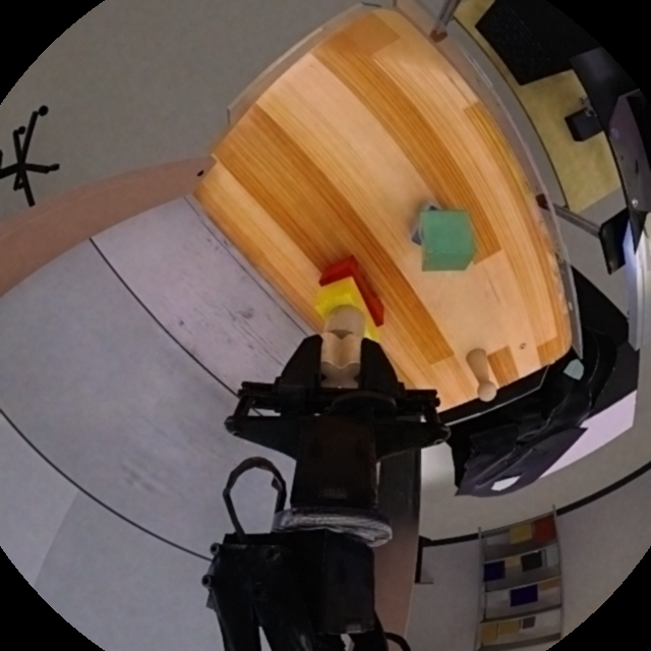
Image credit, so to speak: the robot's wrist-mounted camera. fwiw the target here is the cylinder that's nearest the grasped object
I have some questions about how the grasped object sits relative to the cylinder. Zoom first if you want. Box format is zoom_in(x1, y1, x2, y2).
zoom_in(300, 280, 410, 390)
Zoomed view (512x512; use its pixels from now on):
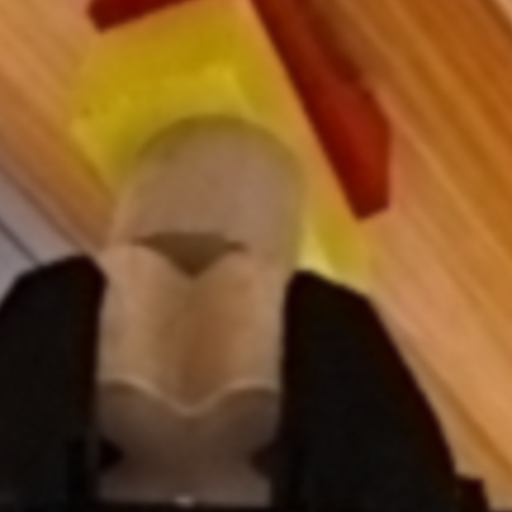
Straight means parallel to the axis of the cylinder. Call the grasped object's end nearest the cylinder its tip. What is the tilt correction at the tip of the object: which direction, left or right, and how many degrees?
Right, 7°
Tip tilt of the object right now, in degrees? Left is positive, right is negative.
+7°
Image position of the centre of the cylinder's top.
[192, 311]
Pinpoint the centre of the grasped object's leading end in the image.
[190, 321]
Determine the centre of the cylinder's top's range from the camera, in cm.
17.6 cm
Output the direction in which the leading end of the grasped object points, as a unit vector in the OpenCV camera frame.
[0.07, -0.60, 0.80]
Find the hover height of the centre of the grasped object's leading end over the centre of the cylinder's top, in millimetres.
4 mm
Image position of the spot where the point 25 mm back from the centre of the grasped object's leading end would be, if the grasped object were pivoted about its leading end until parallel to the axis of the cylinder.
[160, 455]
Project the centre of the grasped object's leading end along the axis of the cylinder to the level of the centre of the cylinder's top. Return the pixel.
[194, 302]
